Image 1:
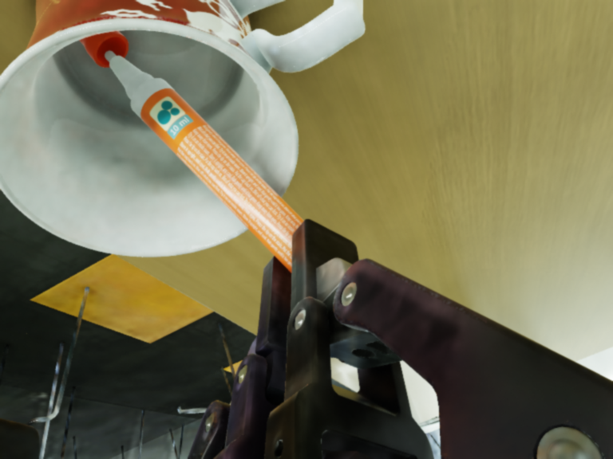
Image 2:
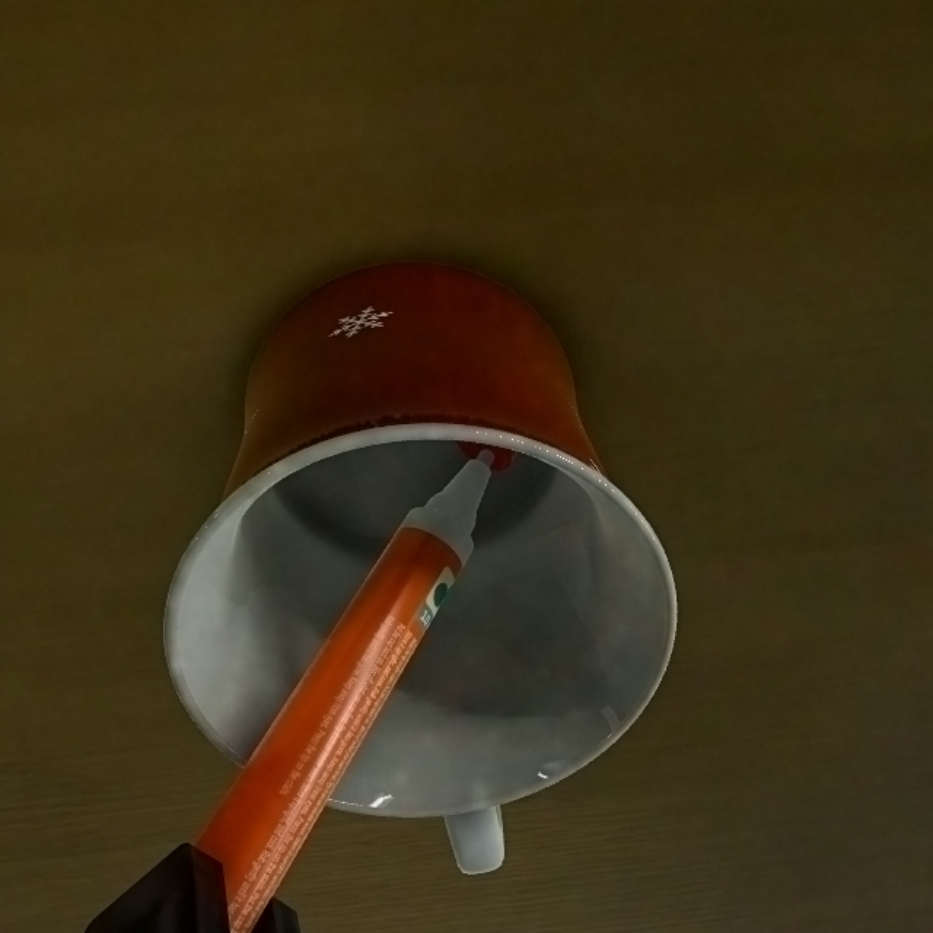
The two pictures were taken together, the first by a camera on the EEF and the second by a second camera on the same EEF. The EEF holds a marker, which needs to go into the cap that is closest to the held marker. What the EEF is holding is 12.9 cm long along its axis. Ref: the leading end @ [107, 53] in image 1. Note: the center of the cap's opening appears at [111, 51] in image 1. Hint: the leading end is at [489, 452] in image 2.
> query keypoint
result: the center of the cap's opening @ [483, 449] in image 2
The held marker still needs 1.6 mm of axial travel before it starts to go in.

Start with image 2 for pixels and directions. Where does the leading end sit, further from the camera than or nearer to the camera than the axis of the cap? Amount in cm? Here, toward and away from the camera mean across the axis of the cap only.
nearer, 0.26 cm
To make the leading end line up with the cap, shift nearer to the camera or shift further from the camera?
further
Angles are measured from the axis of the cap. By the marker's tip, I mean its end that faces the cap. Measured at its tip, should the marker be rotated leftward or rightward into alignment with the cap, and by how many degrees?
Rightward, 2°
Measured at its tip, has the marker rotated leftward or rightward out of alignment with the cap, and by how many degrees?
Leftward, 2°
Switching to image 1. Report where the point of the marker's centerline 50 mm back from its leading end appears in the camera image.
[194, 141]
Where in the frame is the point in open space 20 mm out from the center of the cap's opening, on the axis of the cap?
[145, 86]
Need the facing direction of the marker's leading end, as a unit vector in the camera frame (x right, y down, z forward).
[-0.70, -0.70, 0.12]
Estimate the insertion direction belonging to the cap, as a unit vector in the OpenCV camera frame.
[-0.70, -0.71, 0.08]
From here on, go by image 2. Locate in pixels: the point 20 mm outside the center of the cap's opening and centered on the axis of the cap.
[442, 509]
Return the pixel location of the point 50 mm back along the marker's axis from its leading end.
[383, 625]
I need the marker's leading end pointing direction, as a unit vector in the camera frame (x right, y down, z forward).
[0.45, -0.72, 0.53]
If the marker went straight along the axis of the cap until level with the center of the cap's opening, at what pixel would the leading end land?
[492, 448]
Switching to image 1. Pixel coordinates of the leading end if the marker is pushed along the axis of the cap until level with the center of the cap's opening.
[105, 50]
